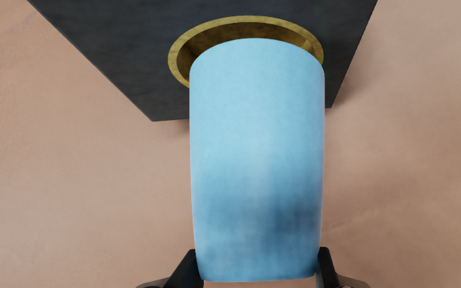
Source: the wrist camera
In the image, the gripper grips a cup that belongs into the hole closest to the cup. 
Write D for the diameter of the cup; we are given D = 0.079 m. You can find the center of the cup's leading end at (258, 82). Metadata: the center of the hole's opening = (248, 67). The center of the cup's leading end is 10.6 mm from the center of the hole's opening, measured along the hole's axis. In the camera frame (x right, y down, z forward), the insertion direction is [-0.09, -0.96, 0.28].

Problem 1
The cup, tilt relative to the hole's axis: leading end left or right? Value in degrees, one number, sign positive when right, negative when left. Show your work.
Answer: Leading end at (258, 82)
50 mm back along its center line: (258, 161)
If it were straight, that would be at (264, 163)
The difference has a component of 6.2 px left
At about 1.82 px/mm, that's 6.2 / 1.82 = 3.4 mm
Its rear end leans asin(3.4 / 50) = 4° that way, so its leading end points right
Final answer: 4
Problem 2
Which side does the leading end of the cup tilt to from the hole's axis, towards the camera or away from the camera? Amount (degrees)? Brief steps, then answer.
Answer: If it were straight, the cup would be seen about 62° from end-on
It's seen about 57° from end-on
Its rear end leans 62 - 57 = 5° towards the camera, so its leading end points away from the camera
Final answer: 5 degrees away
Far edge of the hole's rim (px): (251, 97)
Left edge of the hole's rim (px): (178, 71)
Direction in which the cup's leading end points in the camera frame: [-0.03, -0.93, 0.36]
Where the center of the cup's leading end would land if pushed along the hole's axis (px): (256, 66)
